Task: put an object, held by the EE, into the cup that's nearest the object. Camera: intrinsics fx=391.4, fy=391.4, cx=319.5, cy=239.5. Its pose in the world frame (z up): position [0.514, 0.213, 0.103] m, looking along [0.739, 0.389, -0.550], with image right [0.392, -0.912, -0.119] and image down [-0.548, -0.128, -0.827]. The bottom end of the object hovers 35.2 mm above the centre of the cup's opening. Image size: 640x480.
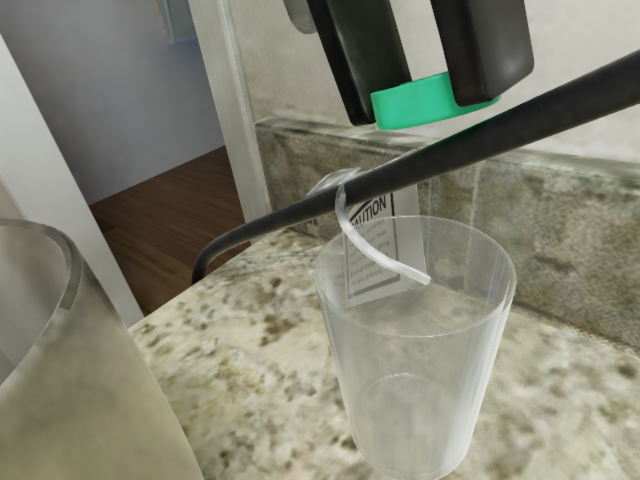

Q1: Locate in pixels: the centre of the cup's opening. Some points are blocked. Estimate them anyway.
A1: (409, 263)
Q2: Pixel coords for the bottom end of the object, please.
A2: (437, 115)
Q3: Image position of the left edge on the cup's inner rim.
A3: (320, 259)
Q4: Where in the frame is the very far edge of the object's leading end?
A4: (438, 109)
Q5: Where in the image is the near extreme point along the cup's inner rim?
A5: (404, 332)
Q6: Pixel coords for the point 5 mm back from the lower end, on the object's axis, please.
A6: (433, 94)
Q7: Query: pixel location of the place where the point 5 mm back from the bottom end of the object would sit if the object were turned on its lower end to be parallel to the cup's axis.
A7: (438, 94)
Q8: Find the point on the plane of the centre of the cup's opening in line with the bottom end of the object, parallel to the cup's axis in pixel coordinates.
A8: (431, 232)
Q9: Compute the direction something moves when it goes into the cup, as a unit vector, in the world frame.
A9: [0.00, 0.00, -1.00]
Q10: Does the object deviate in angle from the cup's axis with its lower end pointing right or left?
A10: right
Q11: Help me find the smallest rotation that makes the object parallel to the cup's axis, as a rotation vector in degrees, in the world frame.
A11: [13, -9, 0]
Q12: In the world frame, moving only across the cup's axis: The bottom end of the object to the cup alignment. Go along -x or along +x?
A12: -x
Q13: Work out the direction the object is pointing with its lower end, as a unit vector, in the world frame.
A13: [-0.16, -0.23, -0.96]
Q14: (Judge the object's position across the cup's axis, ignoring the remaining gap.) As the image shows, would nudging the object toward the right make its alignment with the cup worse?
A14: Yes
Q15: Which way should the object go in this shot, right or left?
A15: It should go left.
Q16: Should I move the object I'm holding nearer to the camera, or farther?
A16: I should move it nearer.
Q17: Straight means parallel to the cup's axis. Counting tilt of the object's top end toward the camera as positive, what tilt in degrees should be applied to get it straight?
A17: 12°
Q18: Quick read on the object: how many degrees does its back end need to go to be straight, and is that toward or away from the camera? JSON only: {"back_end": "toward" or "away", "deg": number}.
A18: {"back_end": "toward", "deg": 12}
